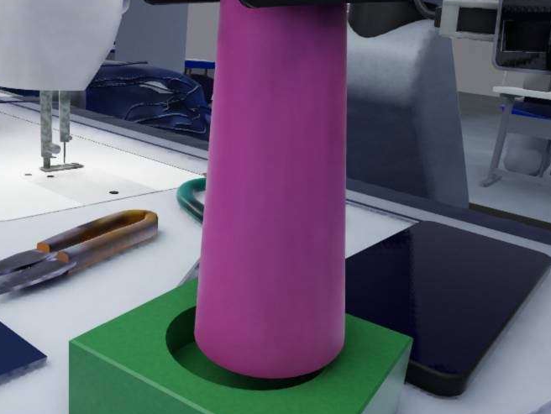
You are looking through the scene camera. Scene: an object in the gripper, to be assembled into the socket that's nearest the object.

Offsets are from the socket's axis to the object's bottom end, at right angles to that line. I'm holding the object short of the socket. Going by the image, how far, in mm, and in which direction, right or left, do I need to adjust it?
5 mm, left

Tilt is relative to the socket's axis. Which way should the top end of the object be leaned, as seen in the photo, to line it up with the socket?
Right

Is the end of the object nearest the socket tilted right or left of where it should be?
right

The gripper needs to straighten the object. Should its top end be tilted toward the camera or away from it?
away

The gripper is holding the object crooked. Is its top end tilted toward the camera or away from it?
toward

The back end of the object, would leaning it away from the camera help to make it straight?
Yes

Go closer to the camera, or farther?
Closer.

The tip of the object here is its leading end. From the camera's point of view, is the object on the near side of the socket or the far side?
The far side.

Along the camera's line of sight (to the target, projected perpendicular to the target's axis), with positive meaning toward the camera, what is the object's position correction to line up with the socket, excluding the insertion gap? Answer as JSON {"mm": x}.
{"mm": 1}
